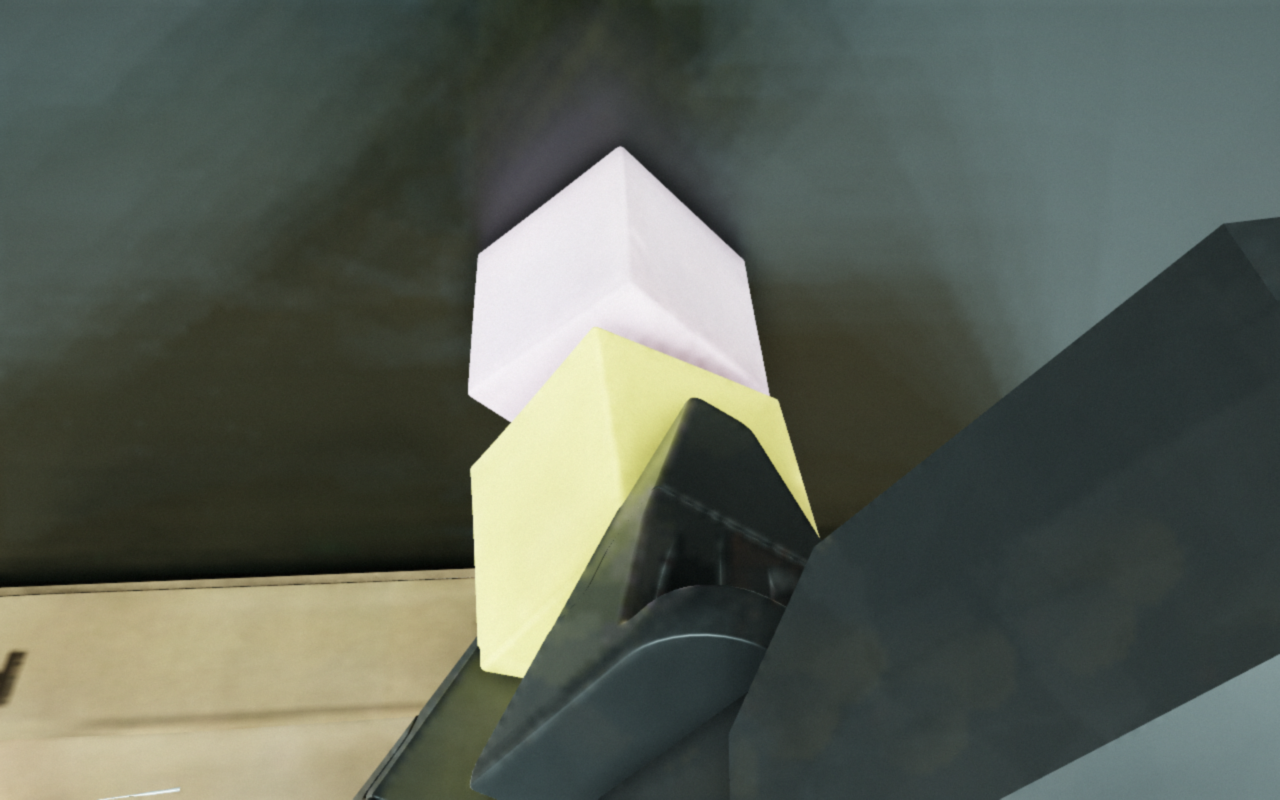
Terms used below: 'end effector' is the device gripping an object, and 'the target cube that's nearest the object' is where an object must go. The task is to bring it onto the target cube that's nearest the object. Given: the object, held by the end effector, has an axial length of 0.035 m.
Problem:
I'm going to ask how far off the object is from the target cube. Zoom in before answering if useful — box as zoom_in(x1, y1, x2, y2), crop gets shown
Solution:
zoom_in(220, 100, 800, 680)
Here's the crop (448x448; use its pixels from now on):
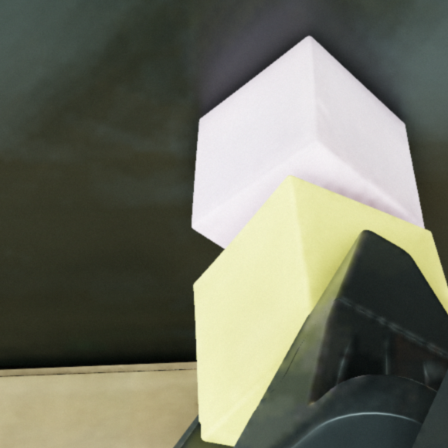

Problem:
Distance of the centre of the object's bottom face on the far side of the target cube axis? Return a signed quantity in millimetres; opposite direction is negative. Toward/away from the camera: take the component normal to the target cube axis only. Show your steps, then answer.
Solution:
Leading end at [311, 256], target cube at [309, 230]
Gap along the axis ≈ 8.8 mm
Pushed straight on, it lands at [309, 223]
Its miss has a component of 6.5 px to the near side
Scale that way ≈ 3.27 px/mm
Offset = 6.5 / 3.27 = 2.0 mm
Answer: -2.0

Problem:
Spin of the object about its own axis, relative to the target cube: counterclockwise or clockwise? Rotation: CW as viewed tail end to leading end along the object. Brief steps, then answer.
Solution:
Across its leading end, its midline runs from [236, 229] to [378, 280]
Matched to the target cube, that would run from [250, 217] to [364, 290]
So it's rolled about 13° counterclockwise
Answer: counterclockwise

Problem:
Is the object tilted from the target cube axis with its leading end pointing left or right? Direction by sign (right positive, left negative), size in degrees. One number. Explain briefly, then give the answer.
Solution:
Leading end at [311, 256]
10 mm back along its center line: [317, 296]
If it were straight, that would be at [313, 296]
The difference has a component of 4.6 px right
At about 5.25 px/mm, that's 4.6 / 5.25 = 0.9 mm
Its tail end leans asin(0.9 / 10) = 5° that way, so its leading end points left
Answer: -5
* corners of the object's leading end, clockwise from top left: [288, 169], [432, 230], [329, 325], [190, 282]
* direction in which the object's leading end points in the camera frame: [-0.14, -0.74, 0.66]
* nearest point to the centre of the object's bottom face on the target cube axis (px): [311, 262]
